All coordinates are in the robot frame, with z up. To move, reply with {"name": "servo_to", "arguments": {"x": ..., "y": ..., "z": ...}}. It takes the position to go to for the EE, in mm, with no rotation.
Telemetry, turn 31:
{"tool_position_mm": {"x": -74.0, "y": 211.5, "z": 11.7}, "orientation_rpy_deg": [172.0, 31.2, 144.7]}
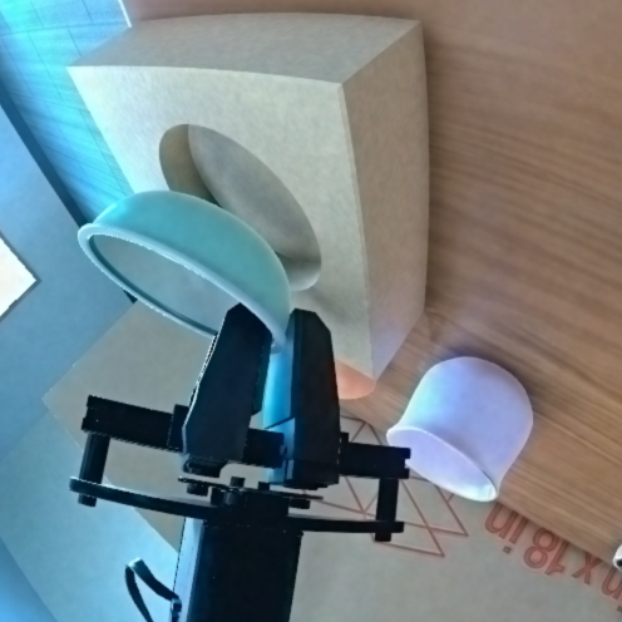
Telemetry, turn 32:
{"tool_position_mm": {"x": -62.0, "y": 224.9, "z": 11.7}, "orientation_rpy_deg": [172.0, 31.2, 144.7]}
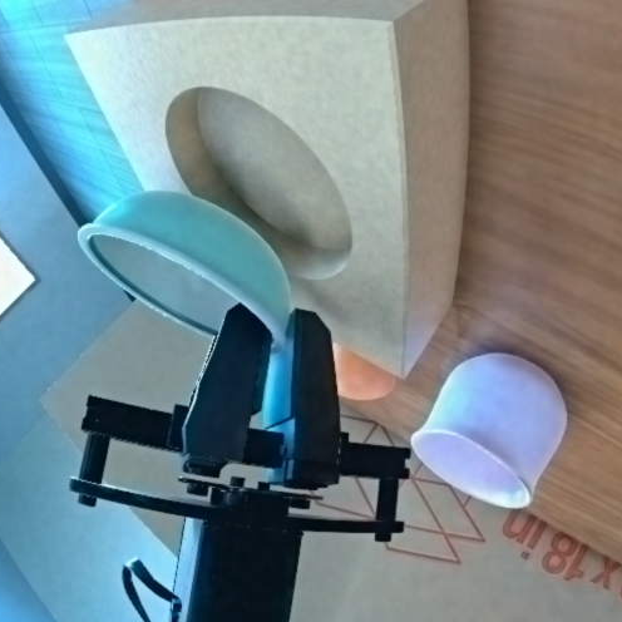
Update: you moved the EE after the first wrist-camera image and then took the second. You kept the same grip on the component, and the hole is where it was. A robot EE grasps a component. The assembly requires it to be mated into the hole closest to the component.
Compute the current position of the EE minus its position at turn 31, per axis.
{"x": 12.0, "y": 13.4, "z": 0.0}
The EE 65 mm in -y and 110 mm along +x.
{"name": "servo_to", "arguments": {"x": 48.0, "y": 159.9, "z": 11.7}}
